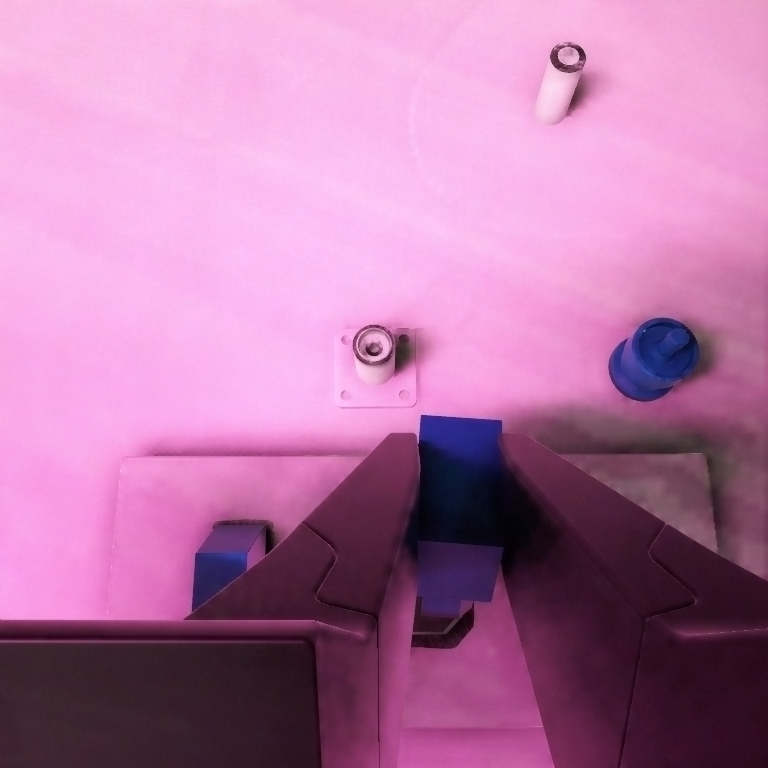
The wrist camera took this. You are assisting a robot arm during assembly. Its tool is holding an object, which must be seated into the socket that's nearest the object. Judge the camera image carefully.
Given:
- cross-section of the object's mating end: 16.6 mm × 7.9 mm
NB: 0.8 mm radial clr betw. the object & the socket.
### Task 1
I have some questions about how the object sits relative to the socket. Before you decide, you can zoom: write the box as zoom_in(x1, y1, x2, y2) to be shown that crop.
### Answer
zoom_in(300, 400, 610, 710)
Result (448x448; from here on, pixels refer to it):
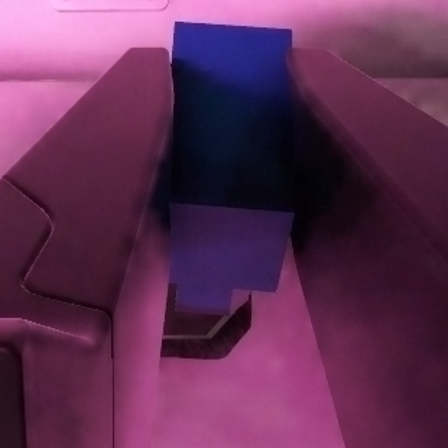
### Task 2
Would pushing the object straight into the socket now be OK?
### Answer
Not yet. Tilt the object's rear end 27 degrees down in the image, pivoting on its leading end. Turn it 5 degrees counterclockwise, as seen from its rear end. Move the object 1 mm left and 2 mm down in the image. Then guide it straight in.
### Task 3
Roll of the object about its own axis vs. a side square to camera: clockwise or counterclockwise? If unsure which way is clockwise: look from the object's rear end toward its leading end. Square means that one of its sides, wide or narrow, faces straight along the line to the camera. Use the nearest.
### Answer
counterclockwise
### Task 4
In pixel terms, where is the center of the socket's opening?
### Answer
[196, 265]
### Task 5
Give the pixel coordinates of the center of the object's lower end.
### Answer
[214, 245]
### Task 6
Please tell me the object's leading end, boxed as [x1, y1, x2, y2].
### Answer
[175, 179, 249, 315]
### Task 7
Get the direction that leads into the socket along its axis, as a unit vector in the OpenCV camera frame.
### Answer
[0.01, 0.26, 0.96]
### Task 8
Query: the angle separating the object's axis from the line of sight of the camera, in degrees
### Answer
28 degrees
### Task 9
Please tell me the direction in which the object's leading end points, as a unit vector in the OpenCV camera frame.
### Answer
[0.01, 0.67, 0.74]
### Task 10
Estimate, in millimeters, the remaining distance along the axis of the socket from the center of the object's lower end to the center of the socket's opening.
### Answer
Hard to tell from nearly end-on: probably 9 to 24 mm. A side view would settle it.
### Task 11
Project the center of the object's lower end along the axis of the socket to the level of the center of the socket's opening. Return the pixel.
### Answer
[203, 248]
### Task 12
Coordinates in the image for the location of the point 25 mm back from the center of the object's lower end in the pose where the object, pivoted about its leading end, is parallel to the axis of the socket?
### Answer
[235, 239]
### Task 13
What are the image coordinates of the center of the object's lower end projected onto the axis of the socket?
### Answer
[206, 265]
